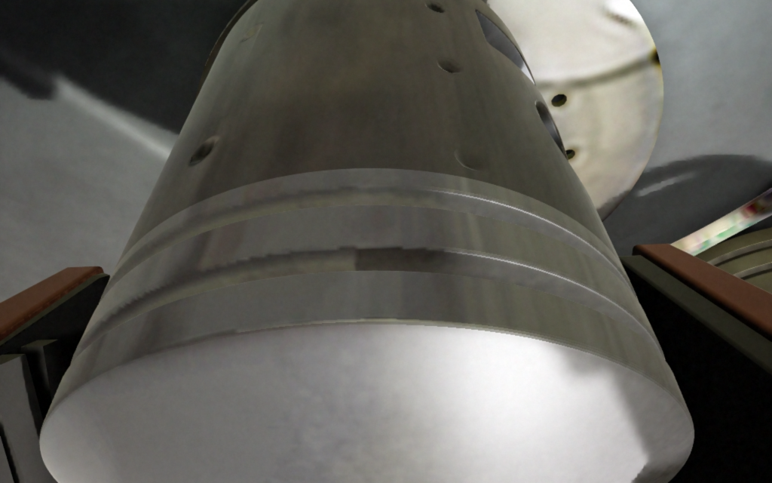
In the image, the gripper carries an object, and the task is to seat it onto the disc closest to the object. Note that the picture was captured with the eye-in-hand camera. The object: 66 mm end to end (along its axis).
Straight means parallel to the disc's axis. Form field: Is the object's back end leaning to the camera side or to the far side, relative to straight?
The back end leans 5° to the camera side.
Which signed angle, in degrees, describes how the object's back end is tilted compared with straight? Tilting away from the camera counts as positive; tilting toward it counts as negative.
-5°
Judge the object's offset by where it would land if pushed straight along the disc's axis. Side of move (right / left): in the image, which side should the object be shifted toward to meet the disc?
Right
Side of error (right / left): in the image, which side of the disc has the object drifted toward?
Left
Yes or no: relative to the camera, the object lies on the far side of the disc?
No
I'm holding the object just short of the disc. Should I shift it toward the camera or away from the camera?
I should shift it away from the camera.
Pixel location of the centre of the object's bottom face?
(372, 134)
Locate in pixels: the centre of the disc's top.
(424, 174)
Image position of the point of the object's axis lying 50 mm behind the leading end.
(372, 393)
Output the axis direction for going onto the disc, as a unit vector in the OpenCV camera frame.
[-0.02, -0.78, 0.63]
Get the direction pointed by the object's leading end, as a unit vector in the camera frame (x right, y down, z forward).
[-0.02, -0.72, 0.69]
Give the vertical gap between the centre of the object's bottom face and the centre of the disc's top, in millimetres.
8.3 mm
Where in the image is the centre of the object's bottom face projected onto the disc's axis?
(427, 201)
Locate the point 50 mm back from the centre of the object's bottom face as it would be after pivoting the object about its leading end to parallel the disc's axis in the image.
(374, 408)
